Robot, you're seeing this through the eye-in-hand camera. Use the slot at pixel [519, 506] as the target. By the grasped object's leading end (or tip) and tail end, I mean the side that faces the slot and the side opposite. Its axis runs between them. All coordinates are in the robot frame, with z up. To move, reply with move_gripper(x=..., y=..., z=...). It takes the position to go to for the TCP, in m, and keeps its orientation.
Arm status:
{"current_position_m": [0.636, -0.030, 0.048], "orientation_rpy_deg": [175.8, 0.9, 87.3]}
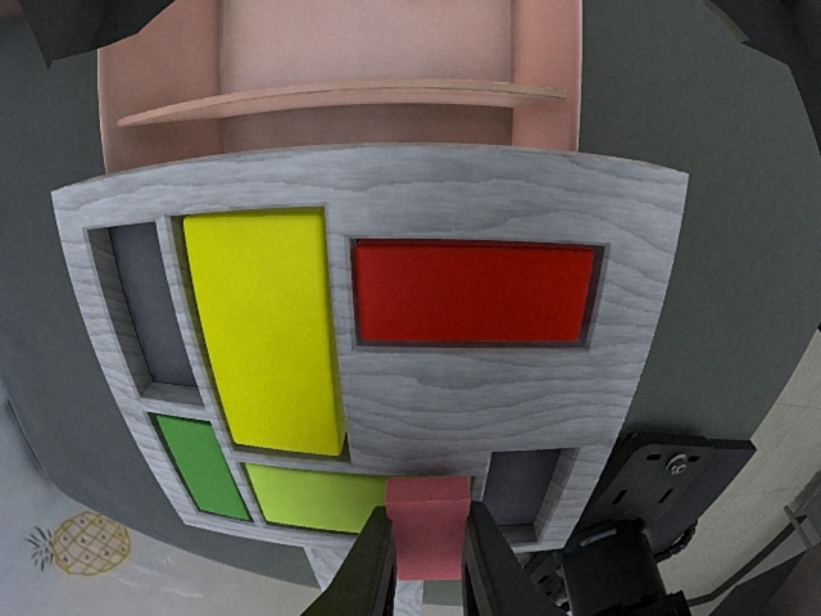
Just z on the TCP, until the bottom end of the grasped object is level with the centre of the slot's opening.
move_gripper(x=0.636, y=-0.030, z=0.045)
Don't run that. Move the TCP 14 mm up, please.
move_gripper(x=0.636, y=-0.030, z=0.062)
